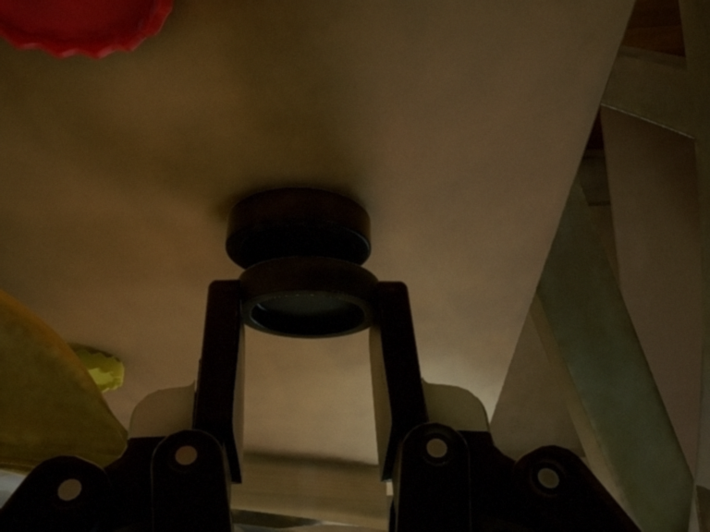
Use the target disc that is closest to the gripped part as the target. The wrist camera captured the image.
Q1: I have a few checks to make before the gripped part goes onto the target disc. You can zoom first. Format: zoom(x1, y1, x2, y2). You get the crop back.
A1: zoom(170, 140, 440, 410)
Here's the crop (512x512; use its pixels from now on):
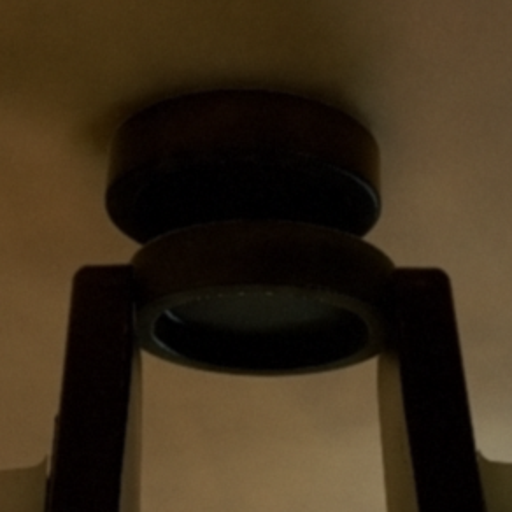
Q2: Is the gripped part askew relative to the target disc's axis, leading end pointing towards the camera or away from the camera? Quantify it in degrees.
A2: towards, 0.8 deg
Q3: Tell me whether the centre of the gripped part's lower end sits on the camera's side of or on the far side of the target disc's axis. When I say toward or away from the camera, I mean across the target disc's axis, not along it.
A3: far side
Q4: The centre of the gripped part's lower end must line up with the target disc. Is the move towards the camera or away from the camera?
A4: towards
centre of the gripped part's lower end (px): x=263, y=274
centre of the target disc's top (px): x=243, y=213
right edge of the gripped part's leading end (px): x=397, y=277
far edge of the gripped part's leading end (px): x=261, y=321
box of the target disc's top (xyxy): [104, 148, 380, 267]
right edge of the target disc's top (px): x=382, y=215
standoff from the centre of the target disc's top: 4.8 mm
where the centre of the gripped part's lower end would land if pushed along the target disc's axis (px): x=263, y=236
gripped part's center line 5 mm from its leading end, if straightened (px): x=262, y=314
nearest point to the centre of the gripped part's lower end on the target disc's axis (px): x=242, y=251
